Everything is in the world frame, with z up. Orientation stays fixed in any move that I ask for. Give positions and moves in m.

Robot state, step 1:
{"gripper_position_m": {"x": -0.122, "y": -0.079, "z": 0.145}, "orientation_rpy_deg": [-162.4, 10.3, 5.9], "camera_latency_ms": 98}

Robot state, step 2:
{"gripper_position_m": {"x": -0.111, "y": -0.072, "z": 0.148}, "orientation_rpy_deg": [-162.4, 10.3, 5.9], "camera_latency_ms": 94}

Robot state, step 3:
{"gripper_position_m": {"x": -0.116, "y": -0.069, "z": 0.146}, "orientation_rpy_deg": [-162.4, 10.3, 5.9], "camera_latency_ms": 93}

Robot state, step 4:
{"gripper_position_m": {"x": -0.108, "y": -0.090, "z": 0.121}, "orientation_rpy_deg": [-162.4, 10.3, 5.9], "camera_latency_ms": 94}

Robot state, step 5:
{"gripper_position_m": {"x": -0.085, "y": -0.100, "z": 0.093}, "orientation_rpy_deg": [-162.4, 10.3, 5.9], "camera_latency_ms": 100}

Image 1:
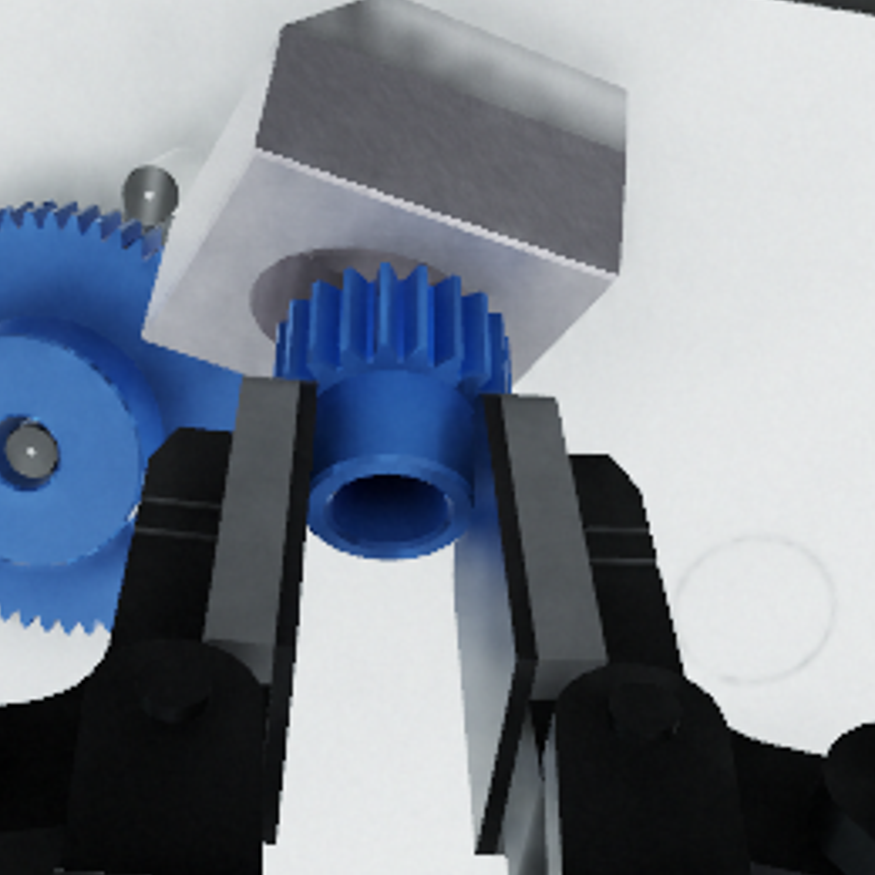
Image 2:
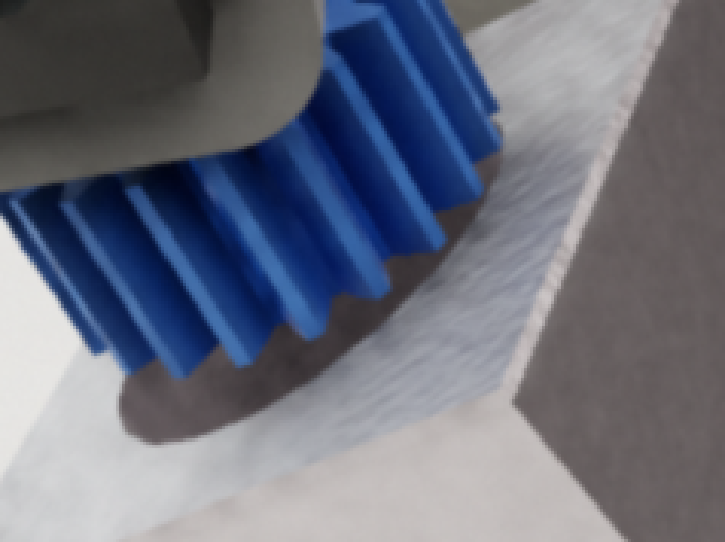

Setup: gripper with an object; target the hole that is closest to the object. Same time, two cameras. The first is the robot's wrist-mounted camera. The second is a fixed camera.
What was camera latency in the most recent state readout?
100 ms
